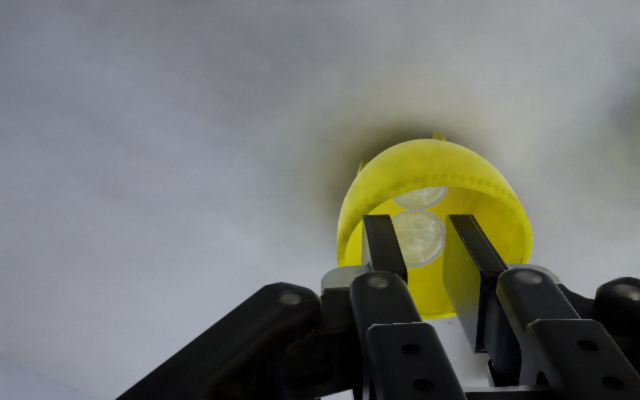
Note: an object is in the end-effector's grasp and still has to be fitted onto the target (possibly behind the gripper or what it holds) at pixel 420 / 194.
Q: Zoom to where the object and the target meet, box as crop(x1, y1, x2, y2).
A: crop(320, 120, 490, 290)
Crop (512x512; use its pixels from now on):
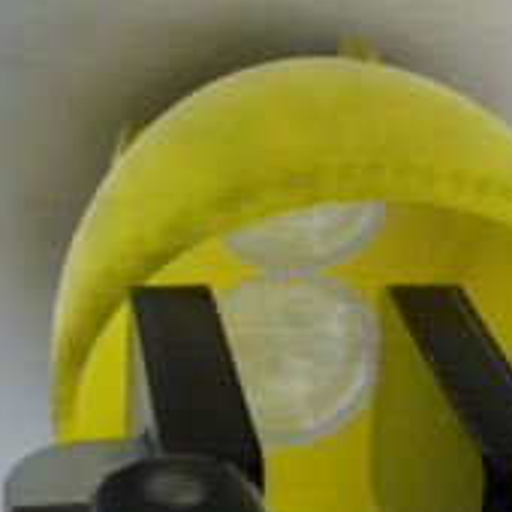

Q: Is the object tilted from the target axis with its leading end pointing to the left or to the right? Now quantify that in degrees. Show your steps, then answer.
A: Leading end at (276, 341)
10 mm back along its center line: (293, 413)
If it were straight, that would be at (290, 415)
The difference has a component of 3.1 px to the right
At about 11.09 px/mm, that's 3.1 / 11.09 = 0.3 mm
Its rear end leans asin(0.3 / 10) = 2° that way, so its leading end points to the left
=> 2 deg left

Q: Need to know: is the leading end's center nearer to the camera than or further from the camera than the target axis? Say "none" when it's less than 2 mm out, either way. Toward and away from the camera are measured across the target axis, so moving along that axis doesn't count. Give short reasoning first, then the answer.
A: Leading end at (276, 341), target at (302, 224)
Gap along the axis ≈ 25.5 mm
Pushed straight on, it lands at (246, 180)
Its miss has a component of 54.2 px nearer to the camera
Scale that way ≈ 7.28 px/mm
Offset = 54.2 / 7.28 = 7.4 mm
=> nearer
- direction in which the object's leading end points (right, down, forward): [-0.03, -0.61, 0.79]
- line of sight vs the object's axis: 42 deg
